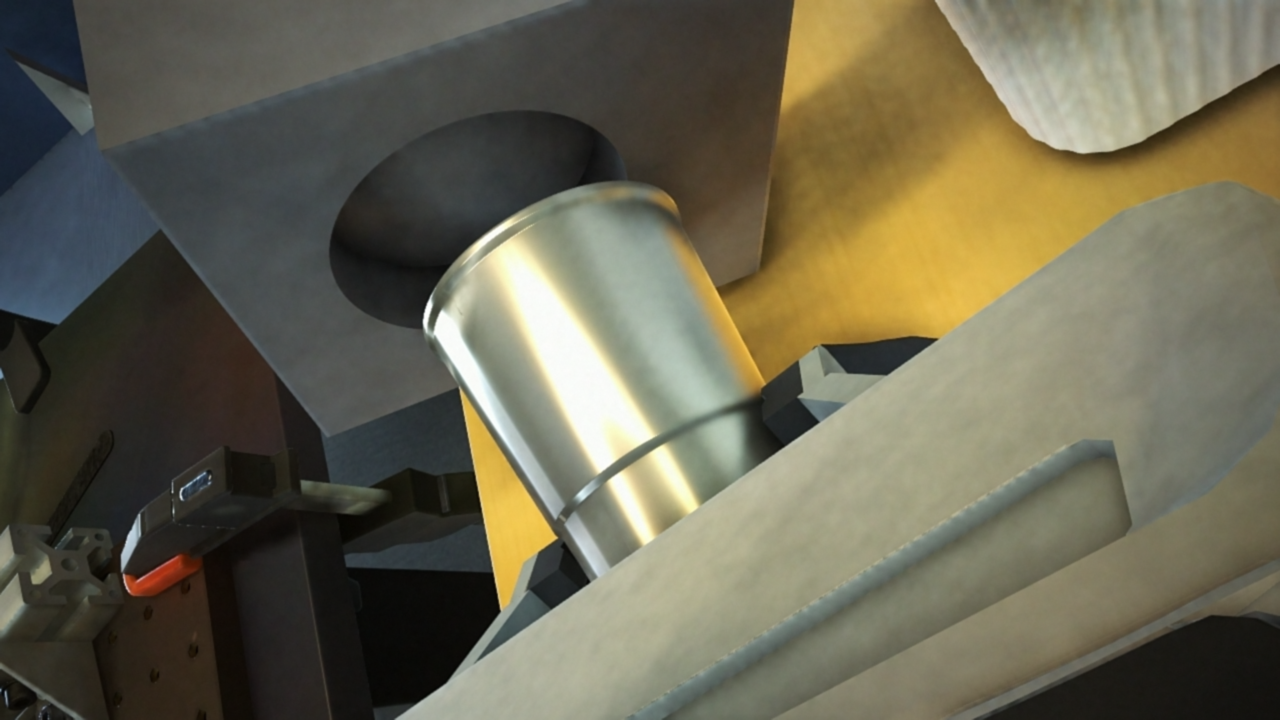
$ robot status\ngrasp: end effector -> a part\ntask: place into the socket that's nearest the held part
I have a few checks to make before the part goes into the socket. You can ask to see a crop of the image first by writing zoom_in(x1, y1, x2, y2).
zoom_in(220, 0, 840, 620)
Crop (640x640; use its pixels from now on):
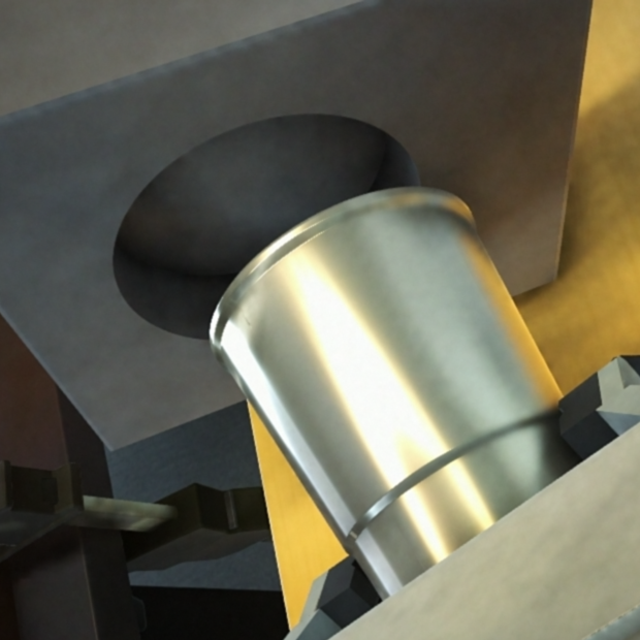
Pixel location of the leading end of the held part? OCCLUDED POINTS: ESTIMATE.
(346, 288)
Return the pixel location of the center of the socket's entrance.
(275, 240)
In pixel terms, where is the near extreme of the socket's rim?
(222, 133)
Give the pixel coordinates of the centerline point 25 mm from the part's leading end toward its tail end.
(398, 378)
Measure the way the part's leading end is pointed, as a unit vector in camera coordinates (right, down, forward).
[-0.48, -0.80, 0.37]
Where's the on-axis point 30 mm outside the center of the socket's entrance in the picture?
(323, 348)
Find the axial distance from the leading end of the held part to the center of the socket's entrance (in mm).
11 mm
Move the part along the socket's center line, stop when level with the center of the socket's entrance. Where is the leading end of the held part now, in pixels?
(328, 251)
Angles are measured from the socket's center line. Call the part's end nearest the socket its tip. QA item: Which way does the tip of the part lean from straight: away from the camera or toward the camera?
The tip leans 6° toward the camera.
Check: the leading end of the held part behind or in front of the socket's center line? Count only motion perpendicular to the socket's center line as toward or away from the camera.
behind
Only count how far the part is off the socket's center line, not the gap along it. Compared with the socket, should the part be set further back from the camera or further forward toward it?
Further forward
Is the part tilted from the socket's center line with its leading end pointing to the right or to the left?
left
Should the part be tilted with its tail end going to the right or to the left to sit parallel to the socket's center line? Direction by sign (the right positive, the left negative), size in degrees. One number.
-5
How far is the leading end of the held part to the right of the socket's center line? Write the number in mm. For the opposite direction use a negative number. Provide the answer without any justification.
+10
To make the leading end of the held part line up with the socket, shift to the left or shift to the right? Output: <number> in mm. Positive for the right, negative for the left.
-10
